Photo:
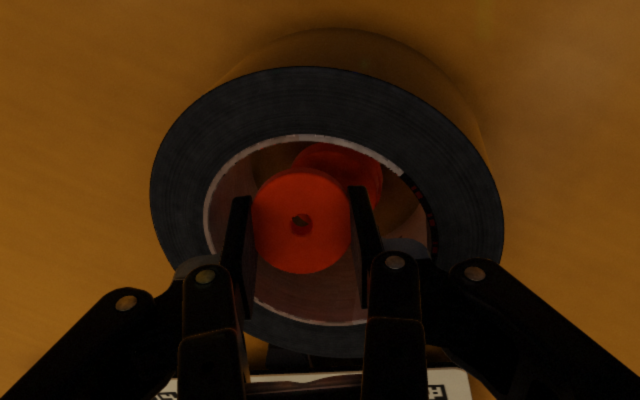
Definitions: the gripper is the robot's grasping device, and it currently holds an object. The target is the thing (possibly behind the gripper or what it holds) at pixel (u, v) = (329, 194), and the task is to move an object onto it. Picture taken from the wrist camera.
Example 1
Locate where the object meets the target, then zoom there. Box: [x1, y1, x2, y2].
[210, 80, 410, 280]
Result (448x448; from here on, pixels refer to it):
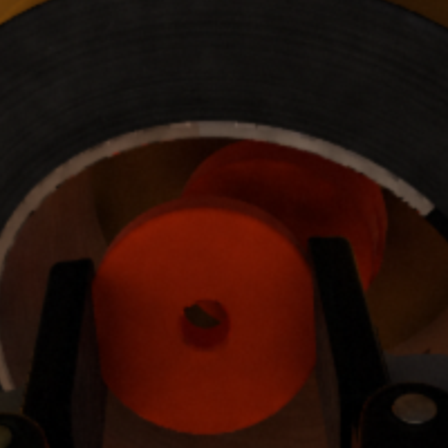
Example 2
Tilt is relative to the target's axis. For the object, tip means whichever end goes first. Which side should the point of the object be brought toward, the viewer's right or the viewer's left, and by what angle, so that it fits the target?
The viewer's right, 6°
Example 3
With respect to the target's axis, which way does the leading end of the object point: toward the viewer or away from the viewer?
Away
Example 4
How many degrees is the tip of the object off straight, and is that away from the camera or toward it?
20°, away from the camera
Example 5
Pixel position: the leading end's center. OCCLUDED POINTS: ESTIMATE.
(206, 305)
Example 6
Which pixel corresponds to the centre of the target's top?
(268, 255)
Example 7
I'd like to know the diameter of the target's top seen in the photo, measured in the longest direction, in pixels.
211 px
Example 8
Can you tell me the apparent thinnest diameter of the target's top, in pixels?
174 px
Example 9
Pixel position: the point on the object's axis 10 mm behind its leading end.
(205, 326)
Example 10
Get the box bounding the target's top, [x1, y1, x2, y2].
[166, 160, 373, 339]
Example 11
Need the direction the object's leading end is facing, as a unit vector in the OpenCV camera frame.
[-0.03, -0.27, 0.96]
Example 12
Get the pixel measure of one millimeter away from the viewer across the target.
4.9
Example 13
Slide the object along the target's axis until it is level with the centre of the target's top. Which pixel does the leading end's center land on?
(225, 251)
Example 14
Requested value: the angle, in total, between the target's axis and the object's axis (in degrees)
21°
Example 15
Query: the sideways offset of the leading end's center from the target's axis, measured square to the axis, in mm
7.5 mm
